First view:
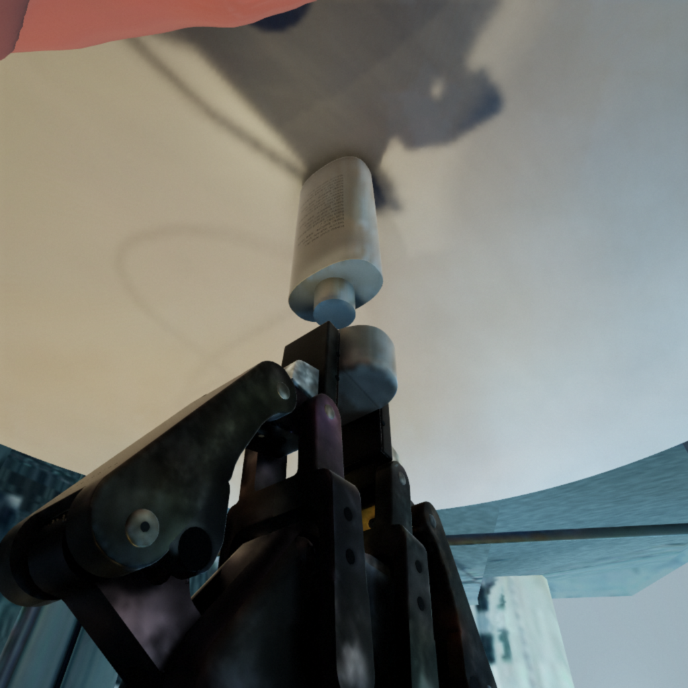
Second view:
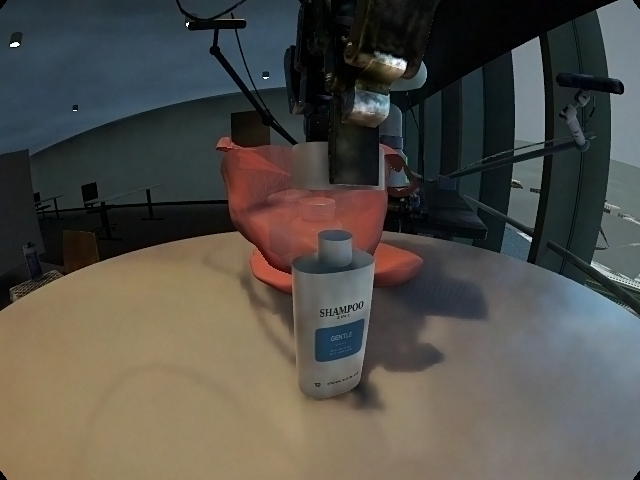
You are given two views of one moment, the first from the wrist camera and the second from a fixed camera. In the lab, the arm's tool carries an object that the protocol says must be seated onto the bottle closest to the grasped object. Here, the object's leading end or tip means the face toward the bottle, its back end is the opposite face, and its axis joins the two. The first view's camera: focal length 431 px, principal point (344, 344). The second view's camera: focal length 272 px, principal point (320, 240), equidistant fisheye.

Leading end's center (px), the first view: (339, 361)
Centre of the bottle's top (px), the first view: (334, 314)
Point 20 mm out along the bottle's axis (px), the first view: (334, 350)
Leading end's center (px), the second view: (339, 189)
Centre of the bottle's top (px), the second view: (335, 234)
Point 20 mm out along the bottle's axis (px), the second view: (336, 196)
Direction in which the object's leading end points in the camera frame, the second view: [0.00, 0.98, 0.20]
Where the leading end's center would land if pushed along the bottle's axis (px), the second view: (337, 236)
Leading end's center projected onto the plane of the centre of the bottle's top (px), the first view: (339, 318)
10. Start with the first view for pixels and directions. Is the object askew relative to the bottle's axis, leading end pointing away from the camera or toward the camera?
Away
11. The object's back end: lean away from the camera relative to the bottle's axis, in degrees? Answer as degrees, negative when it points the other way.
-8
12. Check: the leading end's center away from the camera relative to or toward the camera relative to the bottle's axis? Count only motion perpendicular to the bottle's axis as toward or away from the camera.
Away
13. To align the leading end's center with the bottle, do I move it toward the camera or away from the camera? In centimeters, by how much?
0.21 cm toward
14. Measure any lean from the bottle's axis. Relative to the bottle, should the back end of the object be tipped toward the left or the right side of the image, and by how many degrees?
Toward the right side, 3 degrees
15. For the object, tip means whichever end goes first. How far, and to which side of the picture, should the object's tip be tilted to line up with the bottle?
3° to the left
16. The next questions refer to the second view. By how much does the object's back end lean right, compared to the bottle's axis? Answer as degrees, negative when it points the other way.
-1
